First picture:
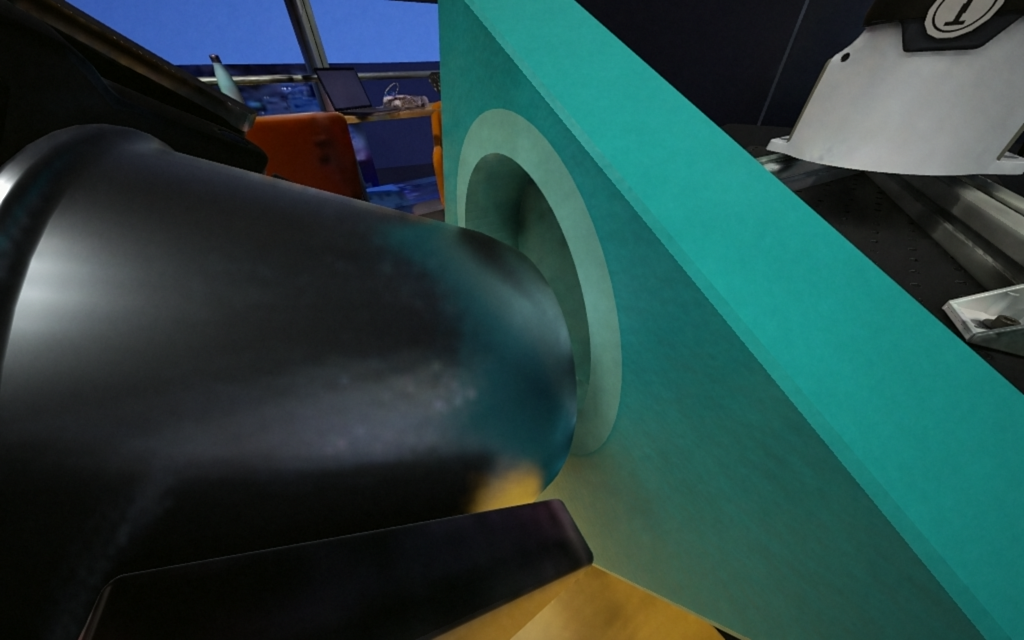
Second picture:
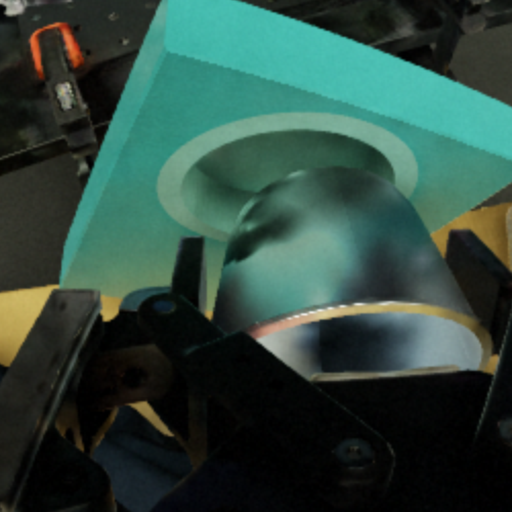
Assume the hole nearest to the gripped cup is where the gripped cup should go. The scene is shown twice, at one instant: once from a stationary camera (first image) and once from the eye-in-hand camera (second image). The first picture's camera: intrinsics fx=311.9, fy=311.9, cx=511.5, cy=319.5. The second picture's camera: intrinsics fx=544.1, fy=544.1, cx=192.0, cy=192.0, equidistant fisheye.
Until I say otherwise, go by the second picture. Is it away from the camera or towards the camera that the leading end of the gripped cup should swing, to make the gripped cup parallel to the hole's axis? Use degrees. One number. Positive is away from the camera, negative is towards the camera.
-15
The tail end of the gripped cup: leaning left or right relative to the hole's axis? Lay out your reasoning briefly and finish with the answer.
Leading end at (321, 228)
50 mm back along its center line: (342, 367)
If it were straight, that would be at (332, 383)
The difference has a component of 8.7 px right
At about 3.56 px/mm, that's 8.7 / 3.56 = 2.4 mm
Its tail end leans asin(2.4 / 50) = 3° that way, so its leading end points left
Final answer: Right
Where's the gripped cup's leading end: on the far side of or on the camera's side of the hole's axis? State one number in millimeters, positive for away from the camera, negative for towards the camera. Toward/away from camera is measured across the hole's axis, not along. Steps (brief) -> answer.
The second picture: leading end at (321, 228), hole at (288, 193)
The first picture: leading end at (503, 362), hole at (509, 297)
Let g be the gap along the axis, d the offset away from the second picture's camera, and s the offset to the right in the second picture
s ≈ 9.7 mm
In the second picture it looks 12.1 mm out along the axis: 0.87 g + 0.49 d - 0.02 s = 12.1
In the first picture it looks 15.0 mm across the axis (down is positive): 0.88 d + 0.48 s = 15.0
Solving: g = 7.5 mm, d = 11.8 mm
Final answer: 11.8
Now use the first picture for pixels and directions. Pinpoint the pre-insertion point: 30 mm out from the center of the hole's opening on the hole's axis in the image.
(391, 332)
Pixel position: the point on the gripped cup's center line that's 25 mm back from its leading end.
(397, 379)
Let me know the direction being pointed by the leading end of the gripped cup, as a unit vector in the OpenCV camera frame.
[0.87, -0.07, 0.49]
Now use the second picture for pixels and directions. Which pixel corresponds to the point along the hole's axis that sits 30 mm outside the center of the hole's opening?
(294, 284)
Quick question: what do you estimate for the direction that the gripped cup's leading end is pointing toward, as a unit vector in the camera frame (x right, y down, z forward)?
[0.03, -0.70, 0.71]
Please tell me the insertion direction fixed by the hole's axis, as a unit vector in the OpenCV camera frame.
[0.02, -0.87, 0.50]
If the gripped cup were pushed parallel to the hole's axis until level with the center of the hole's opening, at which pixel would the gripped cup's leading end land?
(320, 208)
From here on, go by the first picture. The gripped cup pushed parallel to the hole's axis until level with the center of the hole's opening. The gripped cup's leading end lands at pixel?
(530, 353)
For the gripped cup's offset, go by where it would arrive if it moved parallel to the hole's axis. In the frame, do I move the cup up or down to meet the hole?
up
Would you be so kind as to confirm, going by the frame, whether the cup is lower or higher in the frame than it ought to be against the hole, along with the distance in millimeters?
Lower, 15.2 mm
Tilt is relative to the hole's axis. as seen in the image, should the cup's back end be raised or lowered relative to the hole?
it should be lowered.
